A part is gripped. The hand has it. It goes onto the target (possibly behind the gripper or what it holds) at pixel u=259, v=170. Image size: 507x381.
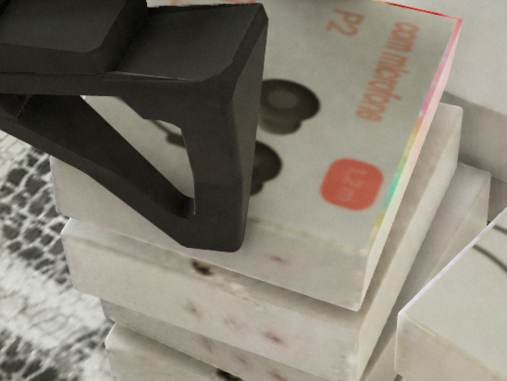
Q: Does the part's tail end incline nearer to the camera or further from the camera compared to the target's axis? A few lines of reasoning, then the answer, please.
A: If it were straight, the part would be seen about 43° from end-on
It's seen about 40° from end-on
Its tail end leans 43 - 40 = 3° nearer to the camera, so its bottom points further from the camera
Answer: nearer
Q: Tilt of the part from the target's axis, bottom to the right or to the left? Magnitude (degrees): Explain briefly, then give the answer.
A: Bottom at x=252, y=147
10 mm back along its center line: x=254, y=121
If it were straight, that would be at x=250, y=119
The difference has a component of 3.7 px to the right
At about 4.27 px/mm, that's 3.7 / 4.27 = 0.9 mm
Its tail end leans asin(0.9 / 10) = 5° that way, so its bottom points to the left
Answer: left, 5 degrees
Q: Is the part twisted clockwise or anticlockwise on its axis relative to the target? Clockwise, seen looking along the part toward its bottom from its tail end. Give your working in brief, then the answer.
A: Across its bottom, its midline runs from x=113, y=109 to x=405, y=189
Matched to the target, that would run from x=117, y=103 to x=403, y=196
So it's rolled about 3° anticlockwise
Answer: anticlockwise
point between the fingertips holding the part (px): x=271, y=125
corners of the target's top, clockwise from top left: x=181, y=45, x=462, y=105, x=357, y=328, x=59, y=234
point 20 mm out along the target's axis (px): x=255, y=115
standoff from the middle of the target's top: 9.1 mm
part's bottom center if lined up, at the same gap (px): x=257, y=146
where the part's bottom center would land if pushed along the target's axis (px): x=254, y=171
